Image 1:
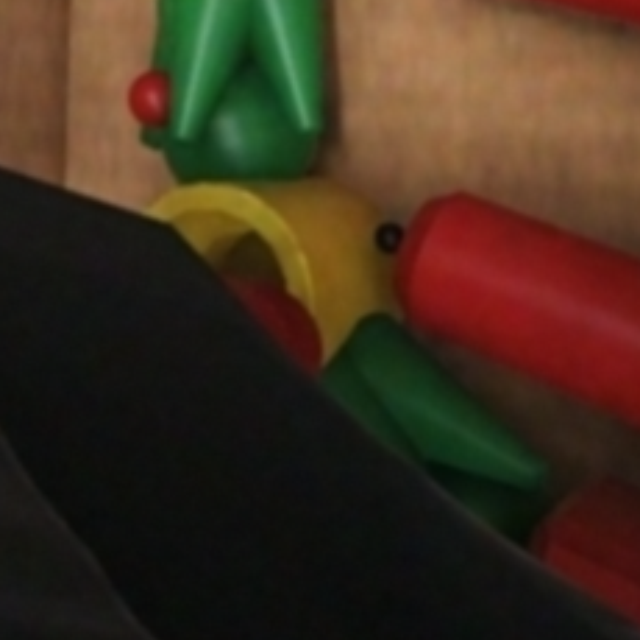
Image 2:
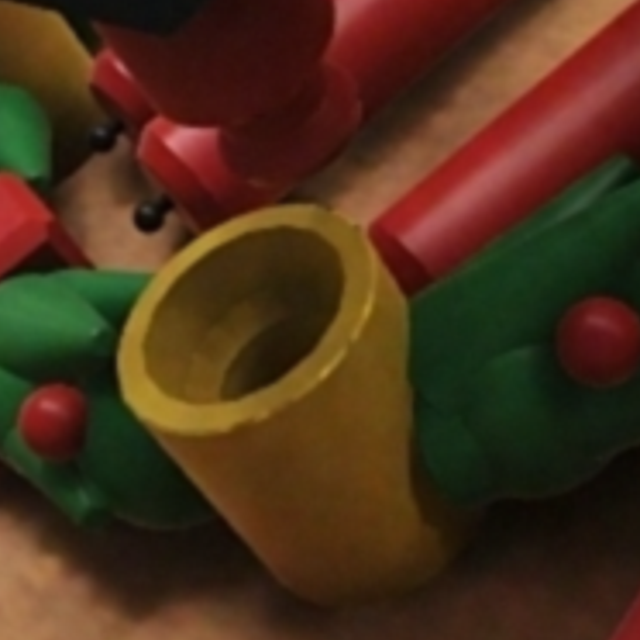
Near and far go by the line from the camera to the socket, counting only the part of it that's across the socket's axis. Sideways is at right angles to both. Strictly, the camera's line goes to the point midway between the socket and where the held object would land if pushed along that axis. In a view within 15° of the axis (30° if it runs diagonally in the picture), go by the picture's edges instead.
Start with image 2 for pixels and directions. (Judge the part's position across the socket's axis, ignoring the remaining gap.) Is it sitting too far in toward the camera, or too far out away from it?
Too far out away from it
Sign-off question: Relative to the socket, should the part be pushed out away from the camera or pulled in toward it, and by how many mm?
In toward the camera, 3 mm
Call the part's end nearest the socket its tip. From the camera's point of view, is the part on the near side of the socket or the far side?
The far side.
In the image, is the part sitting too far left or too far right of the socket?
Right
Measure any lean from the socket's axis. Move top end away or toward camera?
away
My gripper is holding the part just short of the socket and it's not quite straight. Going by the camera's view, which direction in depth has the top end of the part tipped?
Toward the camera
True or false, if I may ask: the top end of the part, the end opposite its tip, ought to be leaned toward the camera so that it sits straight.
False
